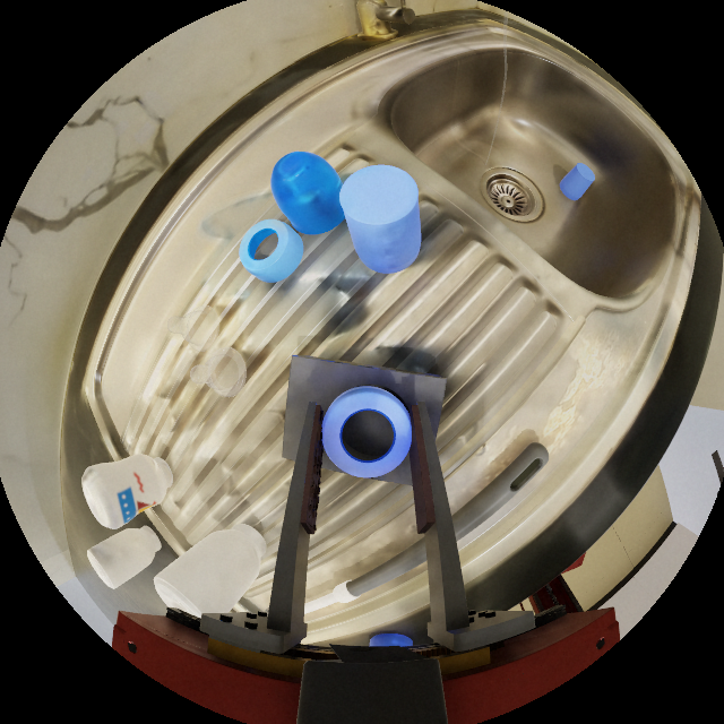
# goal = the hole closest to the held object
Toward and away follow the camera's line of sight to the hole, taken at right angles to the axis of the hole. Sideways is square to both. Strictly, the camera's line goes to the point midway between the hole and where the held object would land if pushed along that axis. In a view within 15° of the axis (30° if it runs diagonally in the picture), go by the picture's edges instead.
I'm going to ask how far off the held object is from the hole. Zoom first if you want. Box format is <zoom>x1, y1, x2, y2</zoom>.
<zoom>280, 350, 440, 510</zoom>
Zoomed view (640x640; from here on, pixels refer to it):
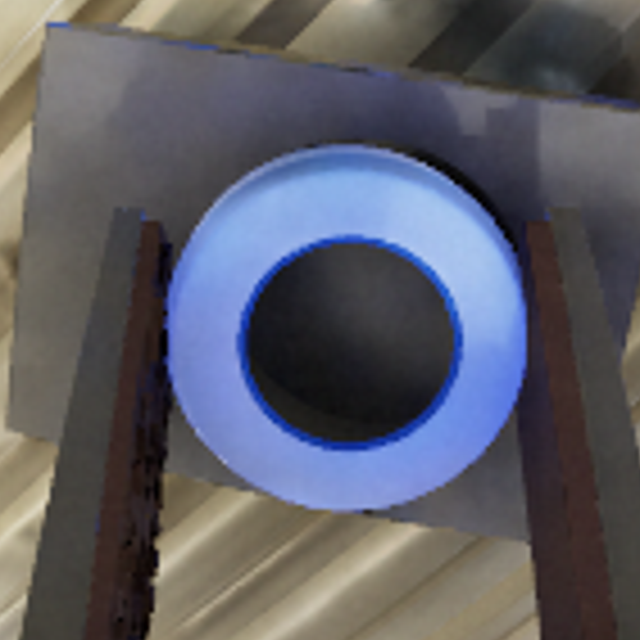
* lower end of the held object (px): (344, 314)
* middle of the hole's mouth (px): (361, 302)
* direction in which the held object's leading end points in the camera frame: [-0.01, 0.09, 1.00]
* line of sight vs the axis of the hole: 16°
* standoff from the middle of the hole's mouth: 7.3 mm
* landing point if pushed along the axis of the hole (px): (352, 301)
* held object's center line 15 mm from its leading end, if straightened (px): (324, 347)
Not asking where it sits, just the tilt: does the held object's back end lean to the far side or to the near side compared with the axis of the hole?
near side
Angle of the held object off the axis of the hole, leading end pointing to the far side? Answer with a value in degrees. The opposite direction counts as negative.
10
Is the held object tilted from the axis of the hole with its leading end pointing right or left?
left
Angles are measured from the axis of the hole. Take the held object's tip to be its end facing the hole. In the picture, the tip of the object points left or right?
left
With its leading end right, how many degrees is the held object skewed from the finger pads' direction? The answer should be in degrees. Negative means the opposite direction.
-1
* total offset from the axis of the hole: 1.2 mm
